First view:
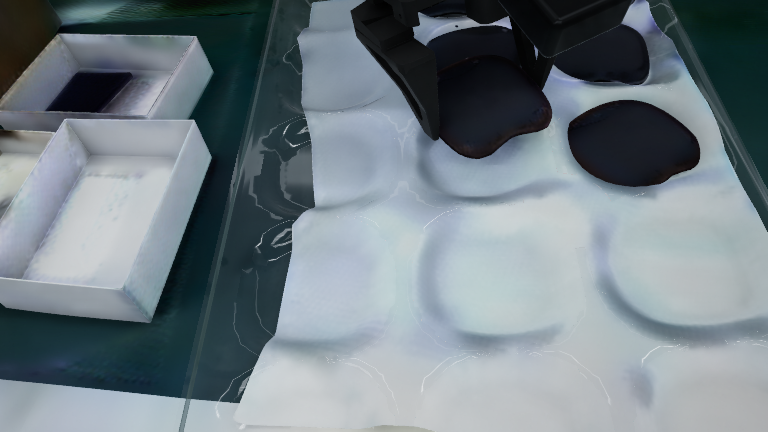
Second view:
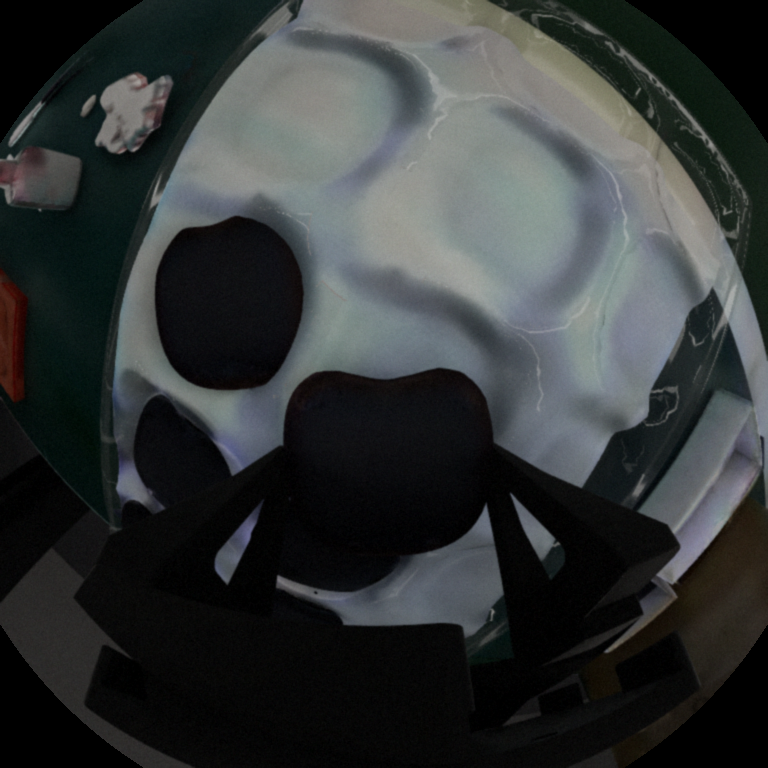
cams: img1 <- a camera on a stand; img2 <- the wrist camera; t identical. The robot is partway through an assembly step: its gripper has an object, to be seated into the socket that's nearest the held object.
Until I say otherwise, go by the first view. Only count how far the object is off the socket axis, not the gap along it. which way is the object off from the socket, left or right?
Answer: right

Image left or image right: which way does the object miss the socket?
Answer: Image right

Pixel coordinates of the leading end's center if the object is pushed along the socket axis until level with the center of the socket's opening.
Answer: [484, 129]

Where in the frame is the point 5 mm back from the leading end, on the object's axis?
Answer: [484, 100]

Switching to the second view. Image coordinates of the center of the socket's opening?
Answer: [424, 415]

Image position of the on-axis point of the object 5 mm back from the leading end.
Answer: [386, 472]

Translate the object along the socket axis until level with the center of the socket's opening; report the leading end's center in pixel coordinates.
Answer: [386, 440]

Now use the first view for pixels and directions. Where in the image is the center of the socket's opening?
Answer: [473, 148]

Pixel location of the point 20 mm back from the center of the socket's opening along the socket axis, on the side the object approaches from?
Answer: [472, 126]

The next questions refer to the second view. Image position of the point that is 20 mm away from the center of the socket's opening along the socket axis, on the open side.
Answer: [431, 437]

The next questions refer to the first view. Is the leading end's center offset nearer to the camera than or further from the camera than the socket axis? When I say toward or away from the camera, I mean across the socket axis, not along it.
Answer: further

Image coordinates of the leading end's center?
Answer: [484, 105]

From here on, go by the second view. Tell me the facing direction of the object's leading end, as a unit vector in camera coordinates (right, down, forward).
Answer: [0.02, -0.14, 0.99]

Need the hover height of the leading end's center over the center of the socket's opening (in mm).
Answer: 21.1 mm

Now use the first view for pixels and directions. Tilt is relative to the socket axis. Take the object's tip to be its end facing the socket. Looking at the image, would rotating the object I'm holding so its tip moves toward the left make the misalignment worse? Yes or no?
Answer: Yes

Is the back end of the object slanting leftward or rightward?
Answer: It slants rightward.

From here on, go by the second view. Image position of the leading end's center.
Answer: [386, 466]

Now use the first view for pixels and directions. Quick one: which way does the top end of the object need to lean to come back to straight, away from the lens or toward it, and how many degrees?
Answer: Away from the lens, 7.2°

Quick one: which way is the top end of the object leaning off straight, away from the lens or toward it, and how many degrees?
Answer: Toward the lens, 7.2°

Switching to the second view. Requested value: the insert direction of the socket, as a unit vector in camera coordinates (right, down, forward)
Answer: [0.01, -0.29, 0.96]
